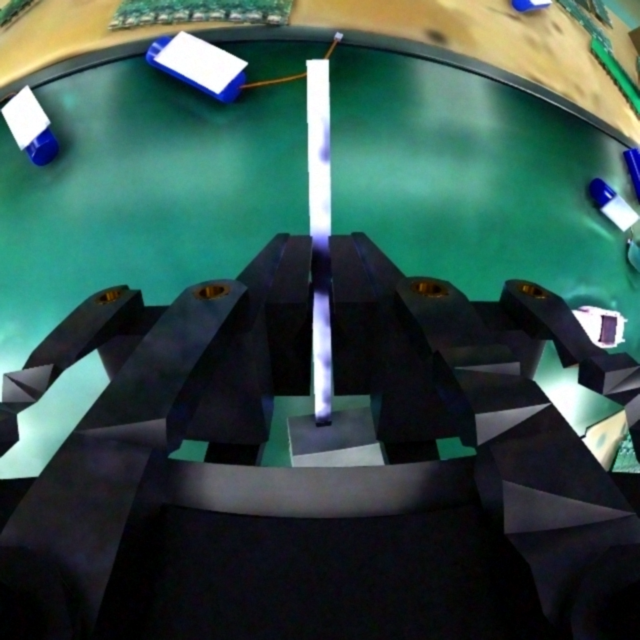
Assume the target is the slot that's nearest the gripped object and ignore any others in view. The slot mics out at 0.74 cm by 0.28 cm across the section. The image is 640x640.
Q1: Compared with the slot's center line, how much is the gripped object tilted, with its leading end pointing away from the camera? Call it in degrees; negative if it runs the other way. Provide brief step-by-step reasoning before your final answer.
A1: Leading end at [323, 418]
50 mm back along its center line: [321, 320]
If it were straight, that would be at [323, 320]
The difference has a component of 0.2 px away from the camera
At about 1.29 px/mm, that's 0.2 / 1.29 = 0.2 mm
Its tail end leans asin(0.2 / 50) = 0° that way
Final answer: 0

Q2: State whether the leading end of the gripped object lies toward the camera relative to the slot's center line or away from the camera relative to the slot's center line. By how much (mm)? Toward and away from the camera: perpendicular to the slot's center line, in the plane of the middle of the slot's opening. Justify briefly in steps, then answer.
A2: Leading end at [323, 418], slot at [324, 424]
Gap along the axis ≈ 1.6 mm
Pushed straight in, it lands at [323, 421]
Its miss has a component of 2.8 px away from the camera
Scale that way ≈ 1.57 px/mm
Offset = 2.8 / 1.57 = 1.8 mm
Final answer: away, 1.8 mm
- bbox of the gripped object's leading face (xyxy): [315, 417, 330, 420]
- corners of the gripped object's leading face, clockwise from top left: [315, 417], [330, 417], [330, 420], [315, 420]
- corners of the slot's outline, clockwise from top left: [315, 423], [331, 420], [332, 425], [316, 427]
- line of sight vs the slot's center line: 44 deg
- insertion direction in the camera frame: [0.01, 0.88, 0.47]
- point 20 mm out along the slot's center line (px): [324, 390]
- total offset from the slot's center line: 1.9 mm
